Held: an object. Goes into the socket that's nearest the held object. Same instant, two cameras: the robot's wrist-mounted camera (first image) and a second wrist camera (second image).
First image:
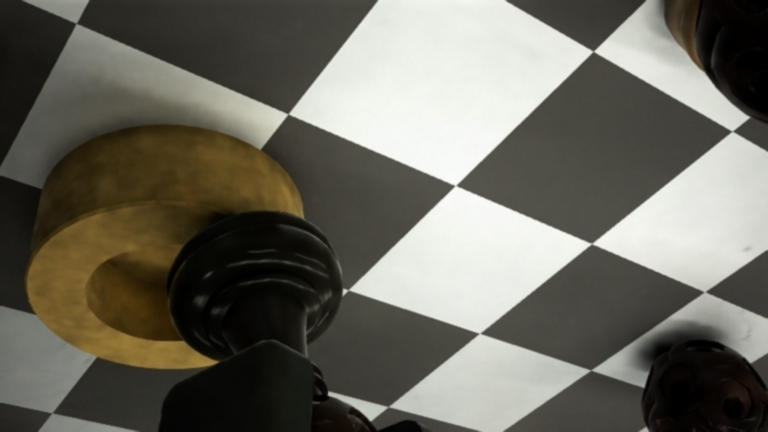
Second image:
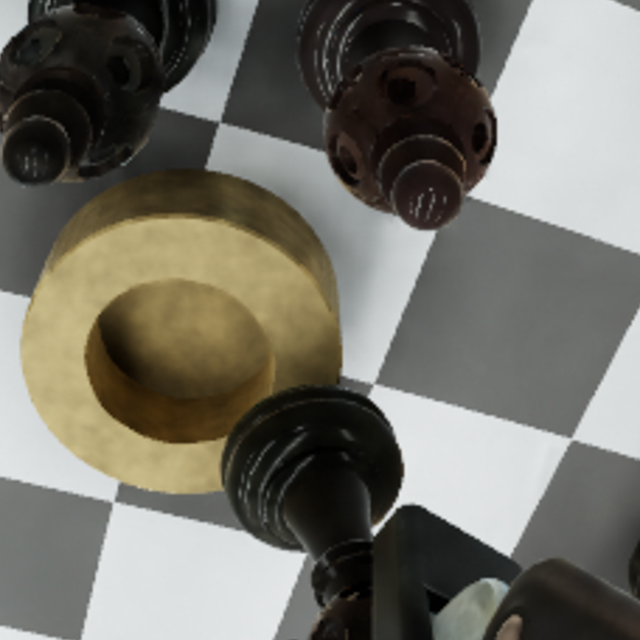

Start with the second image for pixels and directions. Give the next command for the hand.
Swing the object's back end 14° left and 4° to the near side, pivoting on its leading end. Shift the object 21.0 mm left and 9.6 mm to the near side. Then push it straight in.
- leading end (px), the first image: [252, 275]
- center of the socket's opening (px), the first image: [170, 296]
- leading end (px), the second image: [307, 454]
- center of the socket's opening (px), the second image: [179, 365]
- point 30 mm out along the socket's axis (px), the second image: [162, 475]
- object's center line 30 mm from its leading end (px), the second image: [359, 589]
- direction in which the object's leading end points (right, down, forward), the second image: [-0.29, -0.70, 0.65]
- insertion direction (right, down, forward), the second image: [-0.08, -0.66, 0.75]
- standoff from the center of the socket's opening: 9.0 mm
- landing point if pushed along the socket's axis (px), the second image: [306, 423]
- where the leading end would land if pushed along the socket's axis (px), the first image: [251, 234]
